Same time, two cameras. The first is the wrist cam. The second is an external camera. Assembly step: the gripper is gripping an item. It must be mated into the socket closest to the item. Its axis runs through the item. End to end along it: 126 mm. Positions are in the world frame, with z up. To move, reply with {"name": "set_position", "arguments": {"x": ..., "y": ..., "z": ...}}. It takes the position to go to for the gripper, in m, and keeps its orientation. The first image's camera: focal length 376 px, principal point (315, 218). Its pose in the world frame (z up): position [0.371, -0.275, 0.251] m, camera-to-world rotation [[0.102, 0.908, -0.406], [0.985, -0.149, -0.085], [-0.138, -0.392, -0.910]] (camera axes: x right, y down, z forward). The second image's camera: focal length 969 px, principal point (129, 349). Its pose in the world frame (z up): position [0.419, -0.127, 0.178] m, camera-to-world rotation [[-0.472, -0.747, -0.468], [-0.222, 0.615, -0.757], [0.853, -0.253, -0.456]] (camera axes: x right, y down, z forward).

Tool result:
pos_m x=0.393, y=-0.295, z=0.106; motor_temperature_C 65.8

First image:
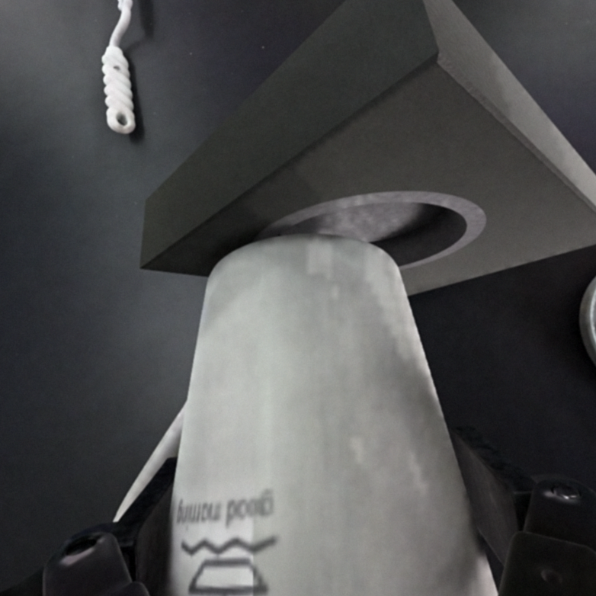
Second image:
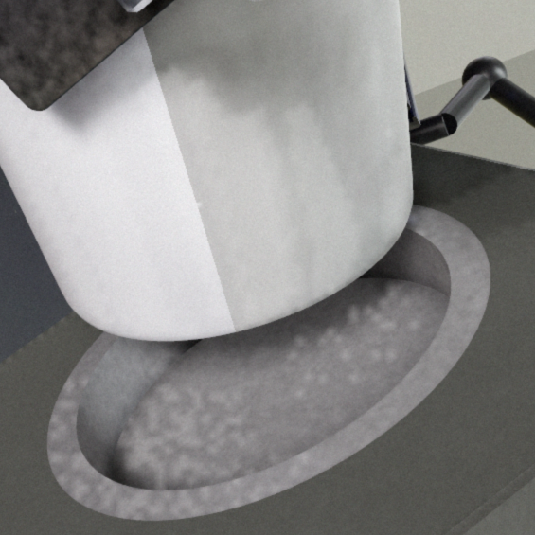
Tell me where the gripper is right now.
x=0.393, y=-0.295, z=0.106
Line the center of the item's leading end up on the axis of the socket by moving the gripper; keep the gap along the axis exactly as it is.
{"name": "set_position", "arguments": {"x": 0.393, "y": -0.270, "z": 0.109}}
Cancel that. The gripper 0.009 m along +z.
{"name": "set_position", "arguments": {"x": 0.393, "y": -0.295, "z": 0.115}}
